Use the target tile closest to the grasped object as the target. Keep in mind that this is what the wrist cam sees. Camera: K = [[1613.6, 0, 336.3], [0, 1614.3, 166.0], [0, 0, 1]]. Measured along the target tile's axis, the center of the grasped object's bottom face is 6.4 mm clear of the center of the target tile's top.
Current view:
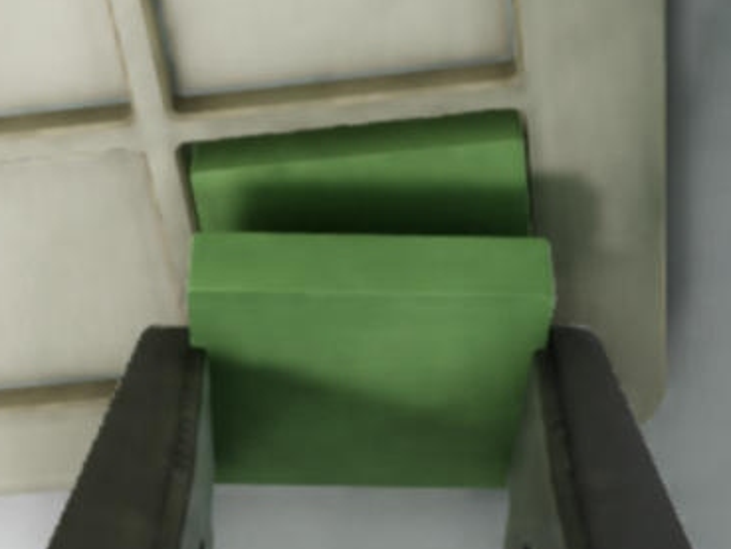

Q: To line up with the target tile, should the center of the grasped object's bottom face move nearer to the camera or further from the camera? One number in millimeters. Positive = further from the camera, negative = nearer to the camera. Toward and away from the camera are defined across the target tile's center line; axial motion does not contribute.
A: 0.1
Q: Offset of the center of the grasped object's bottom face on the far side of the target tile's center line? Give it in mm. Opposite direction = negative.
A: -0.1
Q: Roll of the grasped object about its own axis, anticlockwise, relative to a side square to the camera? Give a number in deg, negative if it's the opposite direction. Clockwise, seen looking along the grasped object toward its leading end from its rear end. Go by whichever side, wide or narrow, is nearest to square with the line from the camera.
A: -2
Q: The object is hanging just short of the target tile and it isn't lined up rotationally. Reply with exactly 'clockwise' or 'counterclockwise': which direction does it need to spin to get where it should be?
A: counterclockwise
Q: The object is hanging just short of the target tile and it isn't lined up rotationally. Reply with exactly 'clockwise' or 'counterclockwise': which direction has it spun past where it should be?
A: clockwise
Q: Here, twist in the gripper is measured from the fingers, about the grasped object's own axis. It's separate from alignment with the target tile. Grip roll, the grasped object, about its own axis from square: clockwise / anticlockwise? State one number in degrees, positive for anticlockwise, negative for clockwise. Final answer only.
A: 1
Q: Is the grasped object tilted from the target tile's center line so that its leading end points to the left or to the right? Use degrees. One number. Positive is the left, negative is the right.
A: -1
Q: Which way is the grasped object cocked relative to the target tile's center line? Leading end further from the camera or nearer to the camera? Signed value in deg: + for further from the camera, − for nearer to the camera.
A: -11
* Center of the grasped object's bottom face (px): (365, 339)
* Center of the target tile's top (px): (373, 283)
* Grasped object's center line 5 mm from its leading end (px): (365, 394)
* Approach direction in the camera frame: [0.00, -0.60, 0.80]
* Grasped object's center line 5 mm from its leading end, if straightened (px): (366, 386)
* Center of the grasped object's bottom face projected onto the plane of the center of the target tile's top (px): (364, 283)
